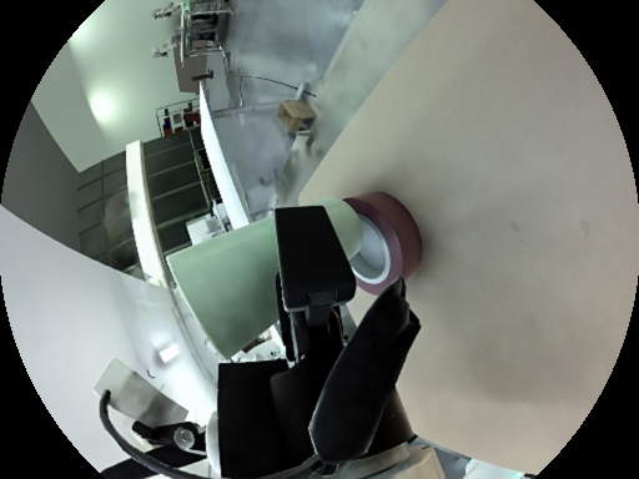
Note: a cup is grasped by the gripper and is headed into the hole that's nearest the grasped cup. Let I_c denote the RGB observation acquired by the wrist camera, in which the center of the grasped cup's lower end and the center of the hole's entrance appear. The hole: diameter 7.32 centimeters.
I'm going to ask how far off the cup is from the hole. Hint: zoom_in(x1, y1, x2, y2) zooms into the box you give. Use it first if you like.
zoom_in(120, 30, 440, 350)
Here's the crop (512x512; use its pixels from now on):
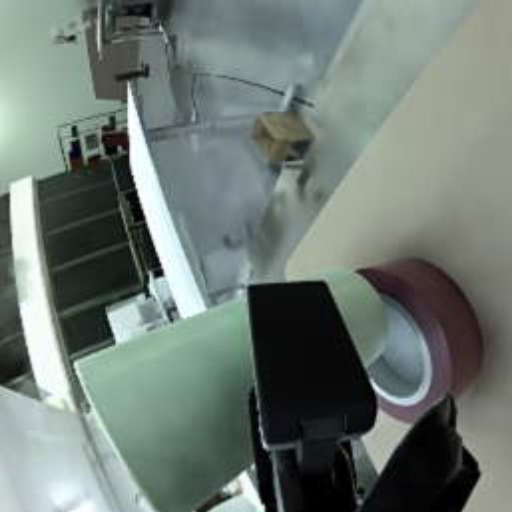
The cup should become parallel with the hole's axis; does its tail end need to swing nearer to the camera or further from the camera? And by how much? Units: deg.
8 deg further
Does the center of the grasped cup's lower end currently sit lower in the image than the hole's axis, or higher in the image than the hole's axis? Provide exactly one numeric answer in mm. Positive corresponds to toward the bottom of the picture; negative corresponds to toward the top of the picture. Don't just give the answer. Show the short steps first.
Leading end at (349, 314), hole at (384, 350)
Gap along the axis ≈ 17.4 mm
Pushed straight in, it lands at (369, 306)
Its miss has a component of 46.5 px toward the top of the picture
Scale that way ≈ 1.46 px/mm
Offset = 46.5 / 1.46 = 31.8 mm
So: -31.8
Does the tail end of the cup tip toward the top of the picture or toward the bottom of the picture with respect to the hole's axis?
down
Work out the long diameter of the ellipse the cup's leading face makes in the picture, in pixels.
99
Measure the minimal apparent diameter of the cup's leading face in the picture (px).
66
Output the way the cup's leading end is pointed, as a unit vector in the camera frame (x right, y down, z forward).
[0.71, -0.41, 0.58]
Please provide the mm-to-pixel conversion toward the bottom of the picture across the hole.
1.4
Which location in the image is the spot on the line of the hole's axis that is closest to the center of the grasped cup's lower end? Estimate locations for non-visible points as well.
(365, 360)
